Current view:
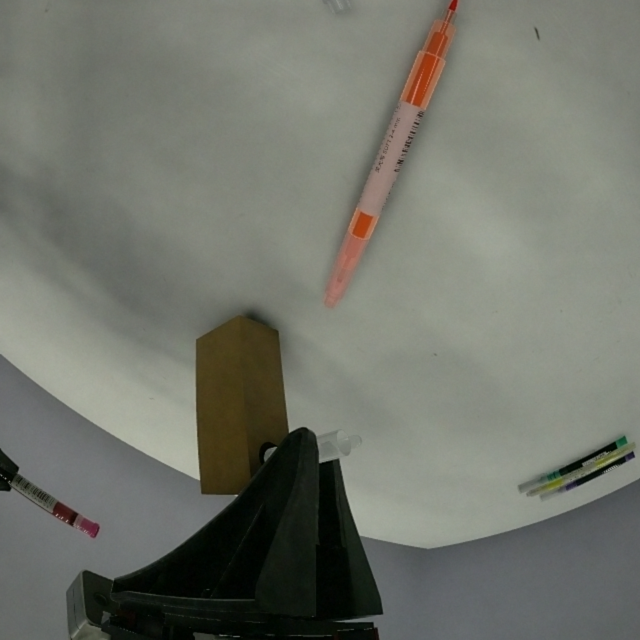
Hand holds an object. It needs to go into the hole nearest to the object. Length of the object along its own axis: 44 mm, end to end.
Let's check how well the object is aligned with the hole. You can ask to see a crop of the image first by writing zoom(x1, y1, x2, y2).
zoom(220, 360, 390, 530)
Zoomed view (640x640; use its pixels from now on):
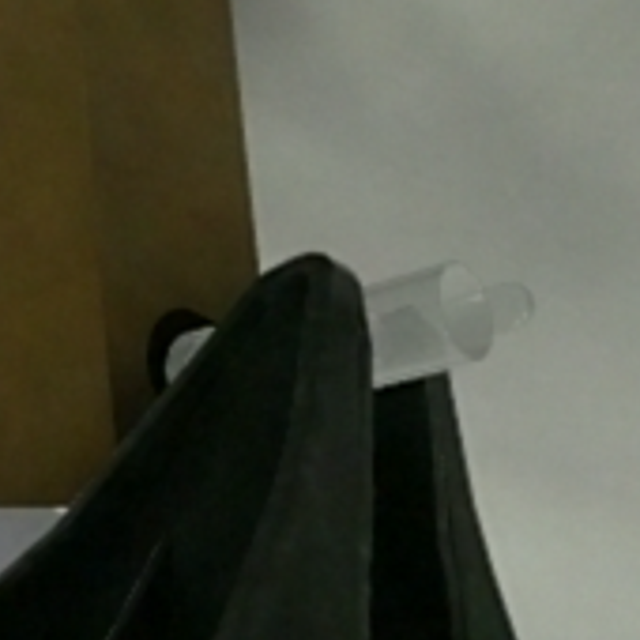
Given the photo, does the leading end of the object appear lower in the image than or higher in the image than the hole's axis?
lower
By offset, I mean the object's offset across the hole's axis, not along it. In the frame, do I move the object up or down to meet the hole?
up
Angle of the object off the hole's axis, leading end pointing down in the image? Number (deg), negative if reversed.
4
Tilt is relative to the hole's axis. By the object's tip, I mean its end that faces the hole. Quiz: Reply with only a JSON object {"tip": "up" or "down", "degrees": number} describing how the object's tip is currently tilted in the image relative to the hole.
{"tip": "down", "degrees": 4}
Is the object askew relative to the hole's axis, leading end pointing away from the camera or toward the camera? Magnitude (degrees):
3° toward
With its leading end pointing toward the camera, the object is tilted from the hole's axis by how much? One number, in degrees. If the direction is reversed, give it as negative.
3
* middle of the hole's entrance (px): (199, 363)
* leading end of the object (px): (206, 377)
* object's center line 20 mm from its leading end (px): (332, 348)
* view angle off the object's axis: 50°
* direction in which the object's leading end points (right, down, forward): [-0.82, 0.41, 0.41]
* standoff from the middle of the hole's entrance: 0.8 mm
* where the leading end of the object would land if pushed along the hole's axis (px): (202, 378)
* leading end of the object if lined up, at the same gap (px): (203, 363)
